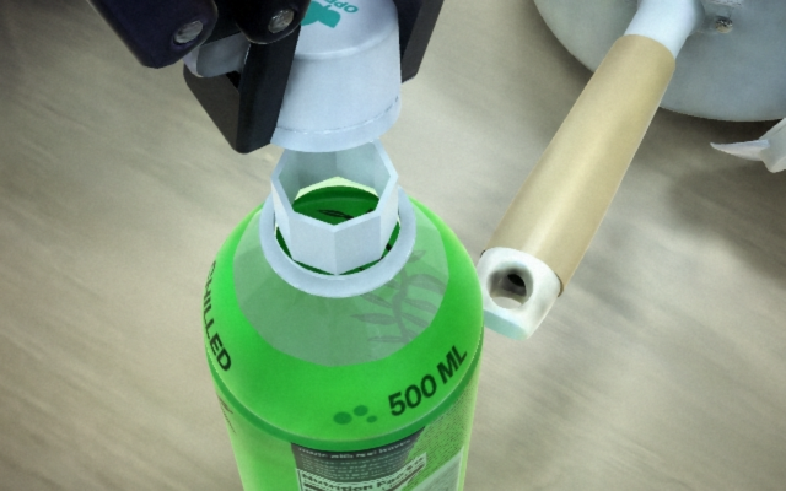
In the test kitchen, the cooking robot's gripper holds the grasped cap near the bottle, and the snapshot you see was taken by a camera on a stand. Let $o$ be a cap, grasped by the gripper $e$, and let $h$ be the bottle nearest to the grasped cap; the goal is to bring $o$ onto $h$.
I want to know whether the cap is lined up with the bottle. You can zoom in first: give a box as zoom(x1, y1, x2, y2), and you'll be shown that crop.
zoom(90, 0, 490, 400)
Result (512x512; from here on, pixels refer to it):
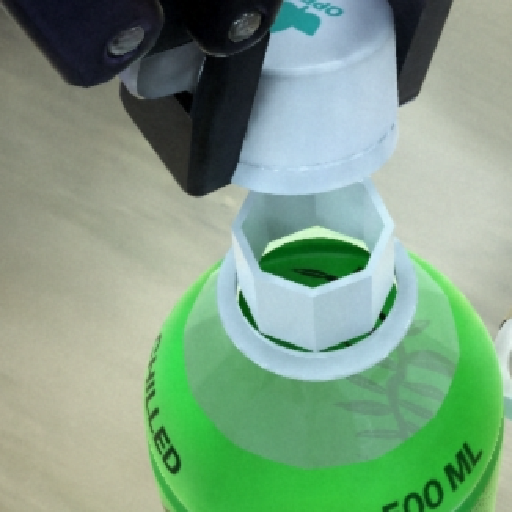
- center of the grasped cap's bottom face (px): (298, 137)
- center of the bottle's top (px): (313, 226)
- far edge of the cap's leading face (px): (295, 84)
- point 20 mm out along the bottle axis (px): (309, 149)
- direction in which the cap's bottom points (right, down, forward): [0.03, 0.77, 0.64]
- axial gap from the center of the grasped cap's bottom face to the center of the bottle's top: 9.7 mm
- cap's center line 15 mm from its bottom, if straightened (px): (294, 76)
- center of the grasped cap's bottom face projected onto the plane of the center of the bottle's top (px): (300, 174)
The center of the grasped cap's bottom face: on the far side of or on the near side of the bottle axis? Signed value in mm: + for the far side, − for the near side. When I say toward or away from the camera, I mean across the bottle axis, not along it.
9.5
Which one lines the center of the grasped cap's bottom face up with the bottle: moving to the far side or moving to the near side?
near side
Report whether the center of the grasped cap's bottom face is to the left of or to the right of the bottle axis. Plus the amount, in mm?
1.5 mm left
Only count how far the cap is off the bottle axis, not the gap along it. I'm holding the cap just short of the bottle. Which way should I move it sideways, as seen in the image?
Right.
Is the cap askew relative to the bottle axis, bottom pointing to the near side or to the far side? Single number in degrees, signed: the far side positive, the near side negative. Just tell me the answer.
-21
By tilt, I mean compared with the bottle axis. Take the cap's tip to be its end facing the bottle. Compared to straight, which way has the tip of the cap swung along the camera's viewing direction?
Toward the camera
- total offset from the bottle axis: 9.6 mm
